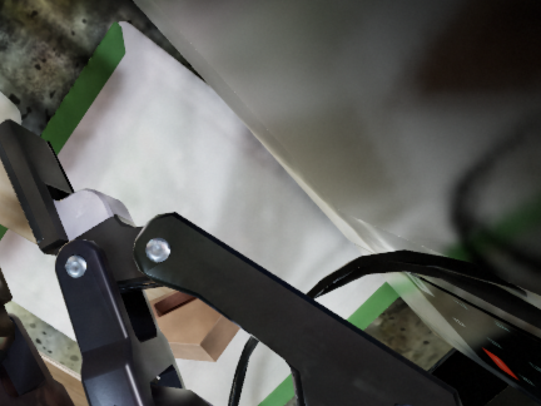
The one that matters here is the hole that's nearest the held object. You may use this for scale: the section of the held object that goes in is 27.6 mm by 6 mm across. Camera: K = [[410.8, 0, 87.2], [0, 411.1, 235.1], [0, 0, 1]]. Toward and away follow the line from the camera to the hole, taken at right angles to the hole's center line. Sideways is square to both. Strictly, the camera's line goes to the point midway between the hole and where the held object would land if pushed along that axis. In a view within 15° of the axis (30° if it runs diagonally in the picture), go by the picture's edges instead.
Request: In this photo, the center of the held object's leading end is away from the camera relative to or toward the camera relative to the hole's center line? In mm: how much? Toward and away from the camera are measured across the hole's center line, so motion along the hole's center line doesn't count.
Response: Away, 4.8 mm
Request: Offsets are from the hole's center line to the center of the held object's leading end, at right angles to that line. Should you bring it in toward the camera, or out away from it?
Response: In toward the camera
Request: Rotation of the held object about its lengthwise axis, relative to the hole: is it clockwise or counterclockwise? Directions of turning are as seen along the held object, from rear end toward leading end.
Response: Clockwise
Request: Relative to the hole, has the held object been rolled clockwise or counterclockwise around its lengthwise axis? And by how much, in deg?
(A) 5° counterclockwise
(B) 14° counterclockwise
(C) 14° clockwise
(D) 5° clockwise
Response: D
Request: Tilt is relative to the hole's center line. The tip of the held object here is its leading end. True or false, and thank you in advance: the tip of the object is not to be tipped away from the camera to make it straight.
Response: True
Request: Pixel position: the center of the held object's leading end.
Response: (163, 290)
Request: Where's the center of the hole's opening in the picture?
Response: (179, 299)
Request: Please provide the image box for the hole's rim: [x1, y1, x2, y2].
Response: [153, 280, 208, 317]
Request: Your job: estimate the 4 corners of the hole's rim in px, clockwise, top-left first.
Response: (153, 304), (201, 280), (208, 293), (158, 317)
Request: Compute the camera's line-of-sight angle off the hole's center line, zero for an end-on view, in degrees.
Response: 34°
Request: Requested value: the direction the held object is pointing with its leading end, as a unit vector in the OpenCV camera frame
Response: [0.51, 0.34, 0.79]
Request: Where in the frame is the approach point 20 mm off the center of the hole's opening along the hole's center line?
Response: (166, 282)
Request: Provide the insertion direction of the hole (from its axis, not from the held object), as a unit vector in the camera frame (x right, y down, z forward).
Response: [0.52, 0.54, 0.66]
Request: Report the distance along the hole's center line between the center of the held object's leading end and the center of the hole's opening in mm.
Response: 9.4 mm
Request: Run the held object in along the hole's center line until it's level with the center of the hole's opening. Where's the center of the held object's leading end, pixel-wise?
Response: (170, 297)
